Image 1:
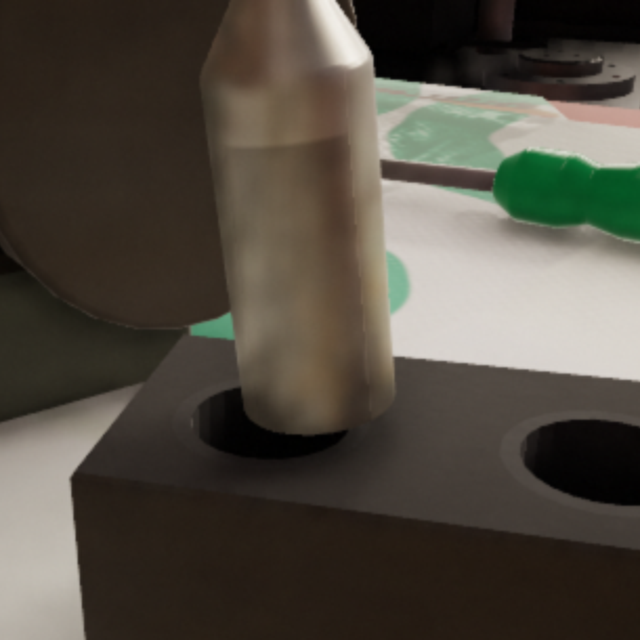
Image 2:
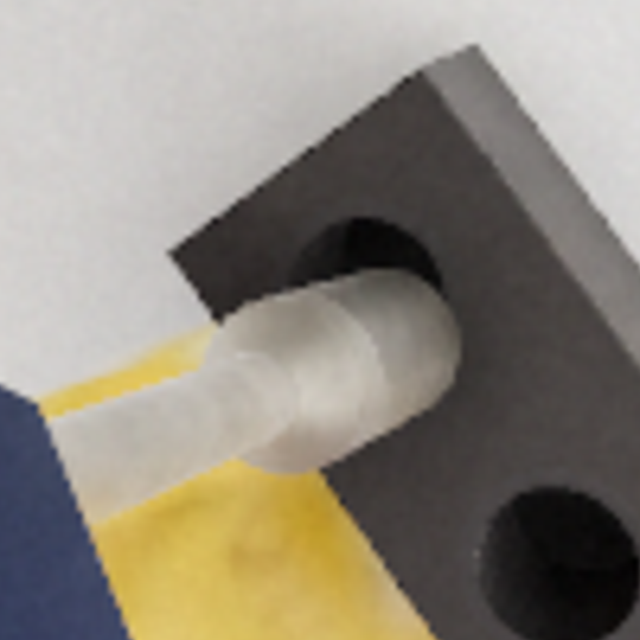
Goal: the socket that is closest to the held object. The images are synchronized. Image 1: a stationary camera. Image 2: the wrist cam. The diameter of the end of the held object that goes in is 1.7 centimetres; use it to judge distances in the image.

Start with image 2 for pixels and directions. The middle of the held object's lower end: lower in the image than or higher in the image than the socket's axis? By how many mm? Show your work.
Leading end at (388, 342), socket at (364, 296)
Gap along the axis ≈ 2.9 mm
Pushed straight in, it lands at (393, 337)
Its miss has a component of 38.5 px toward the bottom of the picture
Scale that way ≈ 8.68 px/mm
Offset = 38.5 / 8.68 = 4.4 mm
Answer: Lower, 4.4 mm
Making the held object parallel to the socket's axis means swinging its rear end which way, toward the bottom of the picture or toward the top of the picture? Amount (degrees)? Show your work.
Leading end at (388, 342)
50 mm back along its center line: (223, 412)
If it were straight, that would be at (266, 466)
The difference has a component of 49.2 px toward the top of the picture
At about 11.19 px/mm, that's 49.2 / 11.19 = 4.4 mm
Its rear end leans asin(4.4 / 50) = 5° that way, so its leading end points toward the bottom of the picture
Answer: Down, 5 degrees
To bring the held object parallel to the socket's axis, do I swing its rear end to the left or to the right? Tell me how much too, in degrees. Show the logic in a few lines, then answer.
Leading end at (388, 342)
50 mm back along its center line: (223, 412)
If it were straight, that would be at (266, 466)
The difference has a component of 44.7 px to the left
At about 10.92 px/mm, that's 44.7 / 10.92 = 4.1 mm
Its rear end leans asin(4.1 / 50) = 5° that way, so its leading end points to the right
Answer: Right, 5 degrees
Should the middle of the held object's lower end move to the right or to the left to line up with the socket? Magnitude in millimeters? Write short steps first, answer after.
Leading end at (388, 342), socket at (364, 296)
Gap along the axis ≈ 2.9 mm
Pushed straight in, it lands at (393, 337)
Its miss has a component of 28.8 px to the right
Scale that way ≈ 8.62 px/mm
Offset = 28.8 / 8.62 = 3.3 mm
Answer: Left, 3.3 mm
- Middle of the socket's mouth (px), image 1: (270, 419)
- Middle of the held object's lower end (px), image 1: (319, 402)
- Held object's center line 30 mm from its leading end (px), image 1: (291, 129)
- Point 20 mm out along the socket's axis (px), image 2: (321, 334)
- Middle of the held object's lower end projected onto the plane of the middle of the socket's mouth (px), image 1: (318, 425)
